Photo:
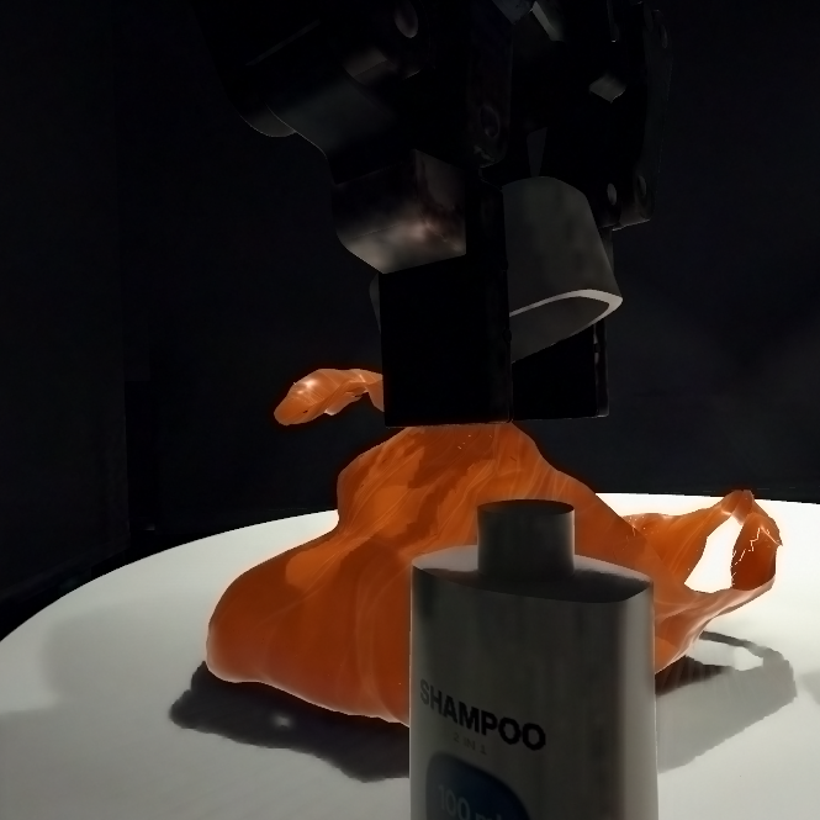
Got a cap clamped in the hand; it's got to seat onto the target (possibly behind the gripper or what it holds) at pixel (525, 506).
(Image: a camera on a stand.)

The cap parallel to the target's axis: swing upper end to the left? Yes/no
No

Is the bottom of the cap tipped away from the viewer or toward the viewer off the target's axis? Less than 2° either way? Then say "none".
Toward

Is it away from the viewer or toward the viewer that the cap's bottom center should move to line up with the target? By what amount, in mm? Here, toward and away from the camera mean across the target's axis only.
0.8 mm away
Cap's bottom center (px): (502, 347)
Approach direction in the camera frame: [0.00, 1.00, 0.00]
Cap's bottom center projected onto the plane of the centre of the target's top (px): (502, 506)
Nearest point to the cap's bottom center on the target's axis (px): (525, 347)
